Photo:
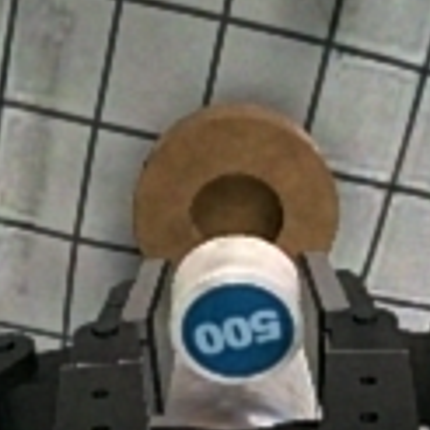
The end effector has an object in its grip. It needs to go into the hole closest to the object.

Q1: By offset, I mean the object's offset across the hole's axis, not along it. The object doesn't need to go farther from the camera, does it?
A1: Yes, it does.
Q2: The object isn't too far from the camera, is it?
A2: No, it isn't.
